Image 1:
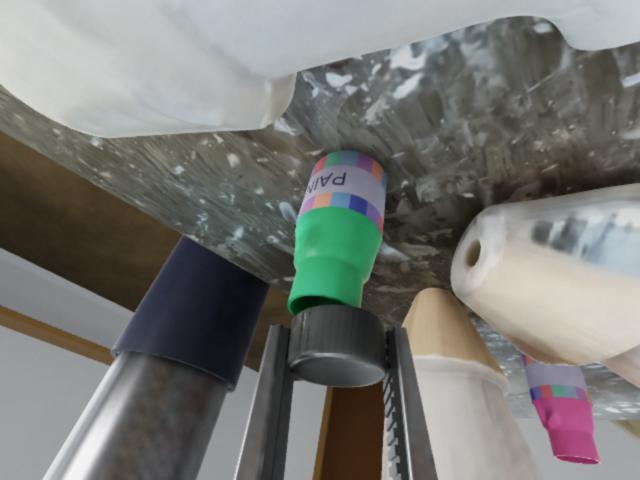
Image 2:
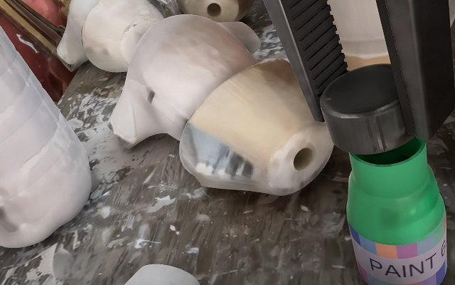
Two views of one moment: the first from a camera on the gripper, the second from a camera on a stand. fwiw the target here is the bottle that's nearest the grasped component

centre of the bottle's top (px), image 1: [322, 312]
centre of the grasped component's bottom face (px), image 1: [338, 326]
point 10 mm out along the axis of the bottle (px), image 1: [317, 337]
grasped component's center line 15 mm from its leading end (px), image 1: [336, 366]
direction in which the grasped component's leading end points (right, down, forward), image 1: [0.07, -0.76, 0.64]
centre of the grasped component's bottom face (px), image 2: [375, 124]
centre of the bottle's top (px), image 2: [385, 141]
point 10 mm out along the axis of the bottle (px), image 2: [382, 120]
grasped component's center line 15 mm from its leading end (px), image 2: [367, 93]
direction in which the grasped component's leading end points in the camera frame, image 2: [0.38, 0.77, 0.51]
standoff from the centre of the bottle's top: 3 mm
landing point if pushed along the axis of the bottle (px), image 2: [376, 130]
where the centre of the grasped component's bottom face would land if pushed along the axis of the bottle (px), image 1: [339, 319]
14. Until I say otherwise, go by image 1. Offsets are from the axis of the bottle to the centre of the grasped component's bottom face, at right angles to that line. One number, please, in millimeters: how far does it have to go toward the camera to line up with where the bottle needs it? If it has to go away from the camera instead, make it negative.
+3 mm
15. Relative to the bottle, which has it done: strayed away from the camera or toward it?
away
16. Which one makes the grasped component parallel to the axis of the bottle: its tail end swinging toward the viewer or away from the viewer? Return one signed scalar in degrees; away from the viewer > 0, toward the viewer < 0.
1
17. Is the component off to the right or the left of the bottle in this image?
The right
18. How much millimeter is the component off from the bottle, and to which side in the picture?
7 mm to the right
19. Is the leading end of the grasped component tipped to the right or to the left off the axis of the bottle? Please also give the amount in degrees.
left, 6°
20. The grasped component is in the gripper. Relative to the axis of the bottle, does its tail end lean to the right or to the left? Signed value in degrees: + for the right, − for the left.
6
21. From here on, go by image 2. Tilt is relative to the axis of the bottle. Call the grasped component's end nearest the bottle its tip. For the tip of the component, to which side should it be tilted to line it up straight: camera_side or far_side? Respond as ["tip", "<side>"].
["tip", "far_side"]
